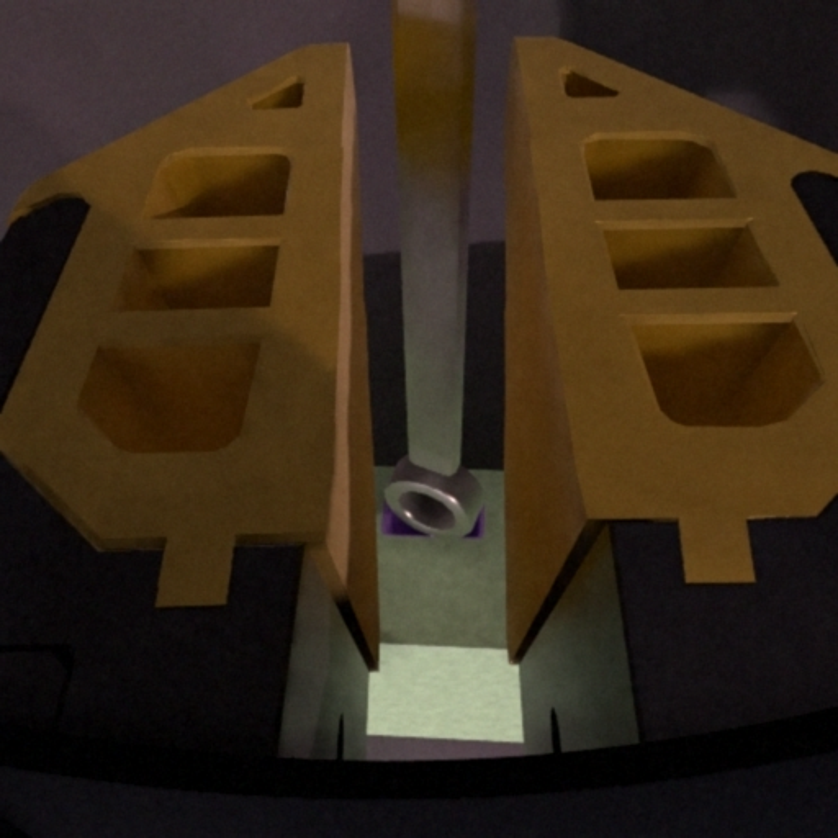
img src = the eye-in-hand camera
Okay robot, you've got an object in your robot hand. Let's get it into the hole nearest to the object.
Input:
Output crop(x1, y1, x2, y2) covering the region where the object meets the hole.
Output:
crop(250, 240, 610, 600)
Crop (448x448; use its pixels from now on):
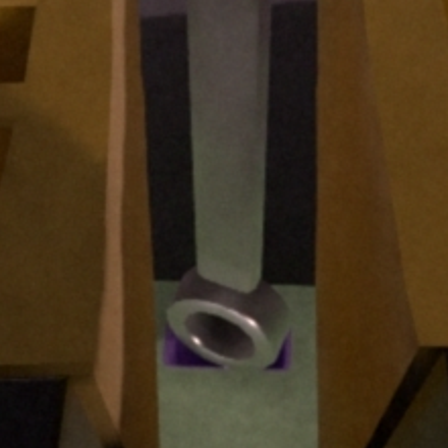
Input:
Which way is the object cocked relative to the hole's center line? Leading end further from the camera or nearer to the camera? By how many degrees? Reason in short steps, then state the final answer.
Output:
If it were straight, the object would be seen about 31° from end-on
It's seen about 30° from end-on
Its tail end leans 31 - 30 = 1° nearer to the camera, so its leading end points further from the camera
Final answer: 1° further
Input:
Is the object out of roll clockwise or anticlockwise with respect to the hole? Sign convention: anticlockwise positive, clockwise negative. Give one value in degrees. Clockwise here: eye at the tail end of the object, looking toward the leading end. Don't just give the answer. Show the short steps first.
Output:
Across its leading end, its midline runs from (199, 336) to (259, 359)
Matched to the hole, that would run from (196, 346) to (261, 349)
So it's rolled about 20° clockwise
Final answer: -20
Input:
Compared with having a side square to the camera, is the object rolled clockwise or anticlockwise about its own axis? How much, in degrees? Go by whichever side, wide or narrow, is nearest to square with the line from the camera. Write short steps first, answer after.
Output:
Across its leading end, its midline runs from (199, 336) to (259, 359)
Square to the camera, that would run from (196, 347) to (261, 348)
So it's rolled about 23° clockwise
Final answer: 23° clockwise
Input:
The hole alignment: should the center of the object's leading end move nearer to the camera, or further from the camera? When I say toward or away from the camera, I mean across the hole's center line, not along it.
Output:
Further
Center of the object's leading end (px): (229, 348)
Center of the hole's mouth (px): (227, 344)
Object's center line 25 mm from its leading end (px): (229, 246)
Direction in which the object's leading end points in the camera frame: [0.01, 0.60, 0.80]
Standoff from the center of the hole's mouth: 1.8 mm
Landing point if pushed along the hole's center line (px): (229, 354)
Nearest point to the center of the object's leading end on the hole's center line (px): (227, 337)
